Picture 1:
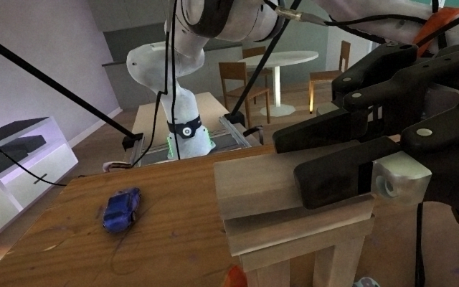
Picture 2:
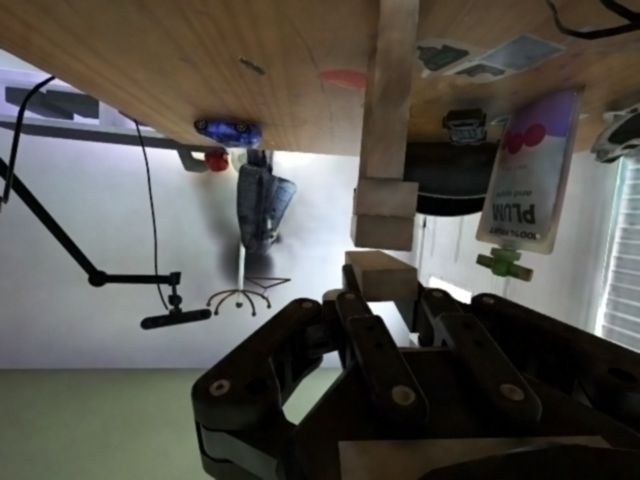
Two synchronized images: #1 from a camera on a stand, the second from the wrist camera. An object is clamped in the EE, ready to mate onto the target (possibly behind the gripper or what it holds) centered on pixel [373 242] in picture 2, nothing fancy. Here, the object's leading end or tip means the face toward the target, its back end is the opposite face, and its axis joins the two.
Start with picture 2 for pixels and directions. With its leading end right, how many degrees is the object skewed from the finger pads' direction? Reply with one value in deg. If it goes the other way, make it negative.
-1
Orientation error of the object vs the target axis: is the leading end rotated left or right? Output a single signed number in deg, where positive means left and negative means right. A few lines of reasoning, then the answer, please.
Leading end at (373, 257)
10 mm back along its center line: (373, 275)
If it were straight, that would be at (371, 275)
The difference has a component of 1.9 px right
At about 1.79 px/mm, that's 1.9 / 1.79 = 1.1 mm
Its back end leans asin(1.1 / 10) = 6° that way, so its leading end points left
Answer: 6
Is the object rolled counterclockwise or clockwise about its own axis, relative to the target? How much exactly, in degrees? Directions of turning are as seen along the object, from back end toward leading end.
clockwise, 5 degrees
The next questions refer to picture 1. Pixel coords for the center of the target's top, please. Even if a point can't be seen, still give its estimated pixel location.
(293, 199)
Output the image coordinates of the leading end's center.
(293, 187)
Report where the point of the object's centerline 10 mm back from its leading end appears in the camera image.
(294, 172)
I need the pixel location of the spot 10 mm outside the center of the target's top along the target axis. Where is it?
(293, 184)
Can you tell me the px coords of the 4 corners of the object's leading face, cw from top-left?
(217, 182), (350, 160), (382, 192), (221, 221)
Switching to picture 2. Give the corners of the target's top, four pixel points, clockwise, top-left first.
(349, 236), (386, 239), (413, 252), (353, 247)
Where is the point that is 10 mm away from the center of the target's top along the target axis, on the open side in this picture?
(372, 260)
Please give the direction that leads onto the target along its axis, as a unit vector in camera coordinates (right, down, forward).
[0.07, -0.99, -0.08]
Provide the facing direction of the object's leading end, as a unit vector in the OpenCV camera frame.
[-0.03, -1.00, -0.07]
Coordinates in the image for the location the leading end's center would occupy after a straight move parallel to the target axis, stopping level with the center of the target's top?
(374, 242)
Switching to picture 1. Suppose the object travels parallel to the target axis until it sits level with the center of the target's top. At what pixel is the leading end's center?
(292, 200)
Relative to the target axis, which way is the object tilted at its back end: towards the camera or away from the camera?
towards
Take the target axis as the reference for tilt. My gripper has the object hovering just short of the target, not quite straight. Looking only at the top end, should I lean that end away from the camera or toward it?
Away from the camera.
